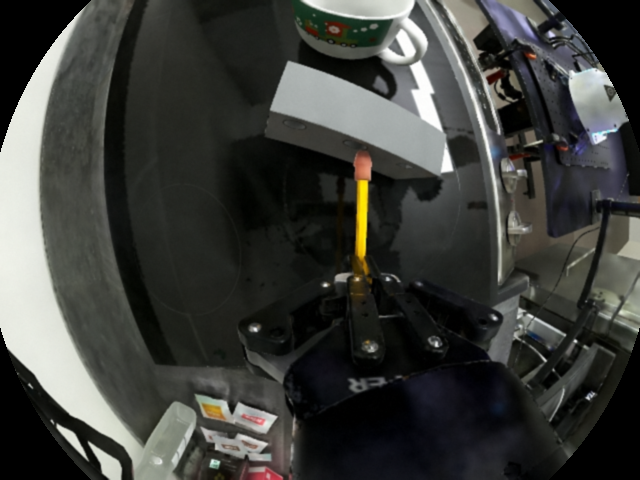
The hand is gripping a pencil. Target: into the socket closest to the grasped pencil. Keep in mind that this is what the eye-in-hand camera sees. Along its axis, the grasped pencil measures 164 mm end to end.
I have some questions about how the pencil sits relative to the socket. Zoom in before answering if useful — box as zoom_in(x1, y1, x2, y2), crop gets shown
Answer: zoom_in(310, 130, 410, 230)
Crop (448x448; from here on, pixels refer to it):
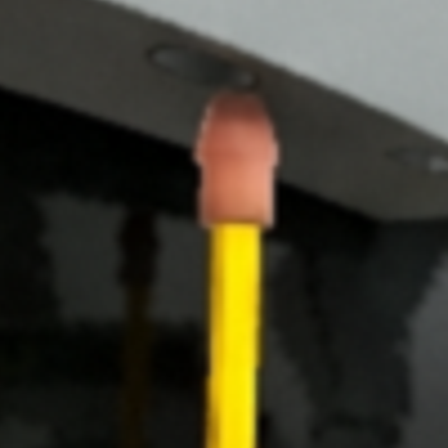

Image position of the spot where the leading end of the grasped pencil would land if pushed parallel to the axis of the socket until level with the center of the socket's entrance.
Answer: (240, 81)

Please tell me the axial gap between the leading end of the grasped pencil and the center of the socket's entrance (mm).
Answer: 2.5

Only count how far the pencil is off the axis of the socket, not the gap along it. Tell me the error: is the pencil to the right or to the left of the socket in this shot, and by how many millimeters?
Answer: To the right, 6.4 millimeters

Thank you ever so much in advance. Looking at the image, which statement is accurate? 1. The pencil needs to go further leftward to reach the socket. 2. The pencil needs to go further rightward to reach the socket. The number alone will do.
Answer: 1

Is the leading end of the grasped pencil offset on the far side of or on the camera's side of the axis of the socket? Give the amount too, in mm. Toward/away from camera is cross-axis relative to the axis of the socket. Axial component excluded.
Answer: Hard to tell from this view: probably between 1.0 mm to the camera's side and 10.0 mm to the far side. I'd look again from closer, or from another side.

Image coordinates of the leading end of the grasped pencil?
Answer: (236, 95)

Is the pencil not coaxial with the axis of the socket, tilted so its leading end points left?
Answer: yes

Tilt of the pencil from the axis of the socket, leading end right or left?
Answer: left

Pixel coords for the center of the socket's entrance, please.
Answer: (203, 68)

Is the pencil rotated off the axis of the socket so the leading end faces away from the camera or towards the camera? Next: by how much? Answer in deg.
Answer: 1° towards

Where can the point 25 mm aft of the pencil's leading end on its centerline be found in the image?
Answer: (235, 242)
